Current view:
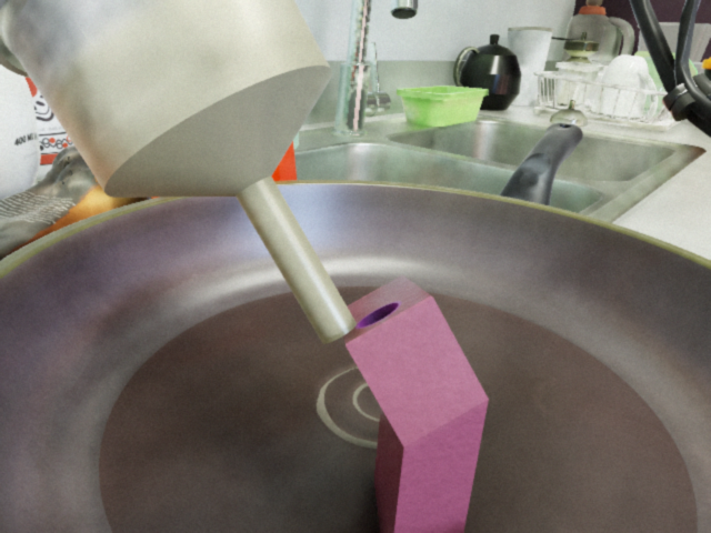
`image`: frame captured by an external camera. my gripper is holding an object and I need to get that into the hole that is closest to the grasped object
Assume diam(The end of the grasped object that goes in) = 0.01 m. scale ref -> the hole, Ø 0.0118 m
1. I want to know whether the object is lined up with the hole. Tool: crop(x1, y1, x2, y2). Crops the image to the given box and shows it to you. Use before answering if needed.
crop(230, 190, 430, 390)
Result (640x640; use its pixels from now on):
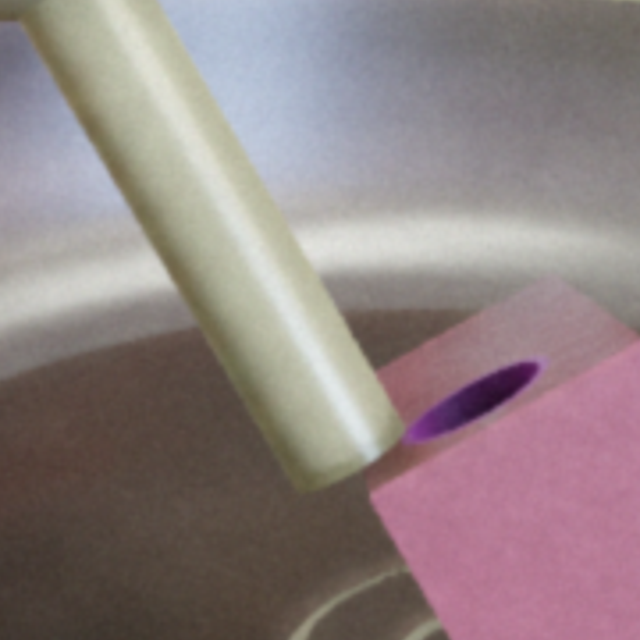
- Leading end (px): (350, 458)
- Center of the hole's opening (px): (474, 400)
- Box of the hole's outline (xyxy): [410, 361, 540, 439]
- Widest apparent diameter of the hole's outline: 149 px
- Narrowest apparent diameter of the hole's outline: 33 px
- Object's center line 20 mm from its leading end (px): (224, 242)
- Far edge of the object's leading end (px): (346, 446)
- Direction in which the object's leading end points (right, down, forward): [0.49, 0.86, 0.12]
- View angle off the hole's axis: 77°
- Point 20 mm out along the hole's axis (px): (351, 180)
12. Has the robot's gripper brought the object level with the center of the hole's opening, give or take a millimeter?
Yes
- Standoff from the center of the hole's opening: 0.6 mm
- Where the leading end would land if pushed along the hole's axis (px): (354, 465)
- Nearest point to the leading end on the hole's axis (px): (470, 393)
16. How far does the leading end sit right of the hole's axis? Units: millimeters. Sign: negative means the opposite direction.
-10.8
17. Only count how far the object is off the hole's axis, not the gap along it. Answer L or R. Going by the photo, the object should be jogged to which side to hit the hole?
R
